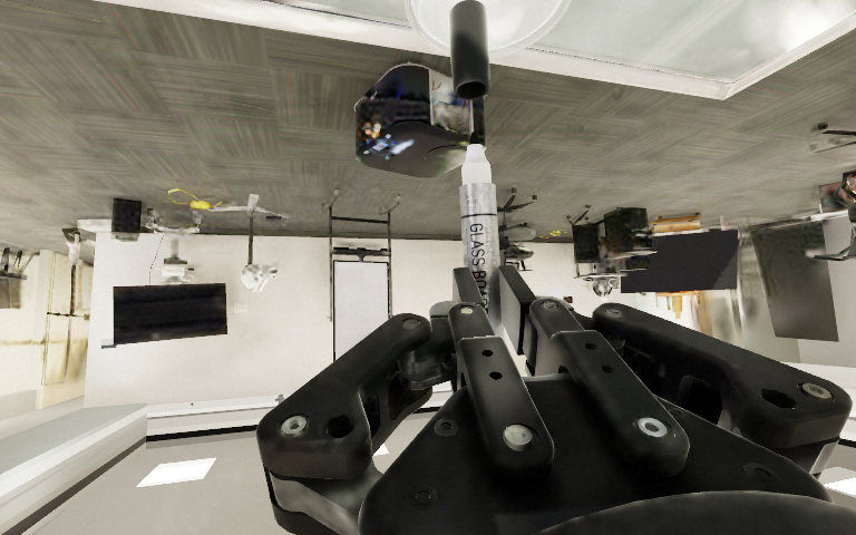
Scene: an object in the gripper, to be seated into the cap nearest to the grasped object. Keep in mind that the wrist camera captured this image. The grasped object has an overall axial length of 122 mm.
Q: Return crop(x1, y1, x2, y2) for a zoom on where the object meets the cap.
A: crop(410, 60, 560, 210)
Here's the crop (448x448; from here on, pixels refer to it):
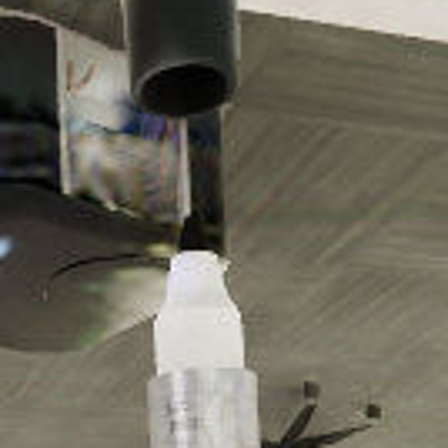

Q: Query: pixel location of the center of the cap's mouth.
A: (184, 91)

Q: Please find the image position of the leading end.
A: (191, 214)

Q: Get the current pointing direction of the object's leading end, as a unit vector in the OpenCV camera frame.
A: [-0.06, -1.00, 0.03]

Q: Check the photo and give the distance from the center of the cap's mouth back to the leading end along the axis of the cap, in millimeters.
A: 20

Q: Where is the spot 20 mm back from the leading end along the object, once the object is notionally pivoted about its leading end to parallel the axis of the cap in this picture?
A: (198, 346)

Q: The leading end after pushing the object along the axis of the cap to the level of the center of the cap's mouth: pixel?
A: (183, 84)

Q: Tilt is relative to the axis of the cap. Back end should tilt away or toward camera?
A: toward

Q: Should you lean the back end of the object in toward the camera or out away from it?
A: toward

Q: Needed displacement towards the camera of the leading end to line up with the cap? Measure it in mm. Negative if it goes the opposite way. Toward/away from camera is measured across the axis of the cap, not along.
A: -2

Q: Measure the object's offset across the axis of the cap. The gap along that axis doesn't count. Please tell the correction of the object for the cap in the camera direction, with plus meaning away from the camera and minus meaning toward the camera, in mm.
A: +2 mm
